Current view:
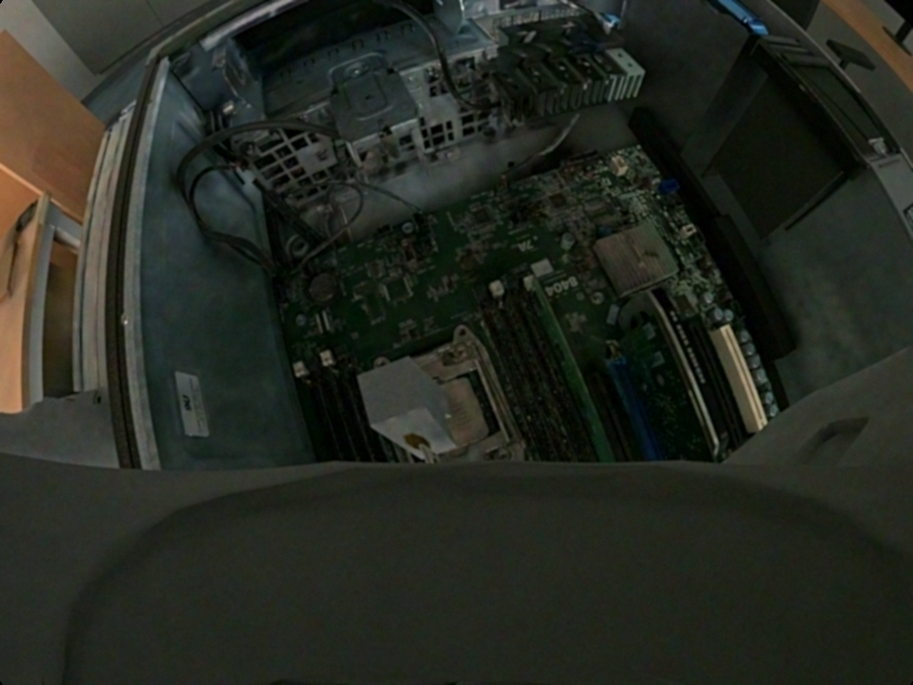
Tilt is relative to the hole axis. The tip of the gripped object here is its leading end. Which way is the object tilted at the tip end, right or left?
Left
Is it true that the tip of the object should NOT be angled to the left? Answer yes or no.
yes
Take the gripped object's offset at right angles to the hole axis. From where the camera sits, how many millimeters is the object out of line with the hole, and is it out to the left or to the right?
3 mm, to the right
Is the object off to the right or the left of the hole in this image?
The right
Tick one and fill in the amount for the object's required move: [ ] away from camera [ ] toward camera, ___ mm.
Away from camera, 13 mm
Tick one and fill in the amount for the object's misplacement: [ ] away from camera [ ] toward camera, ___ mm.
Toward camera, 13 mm
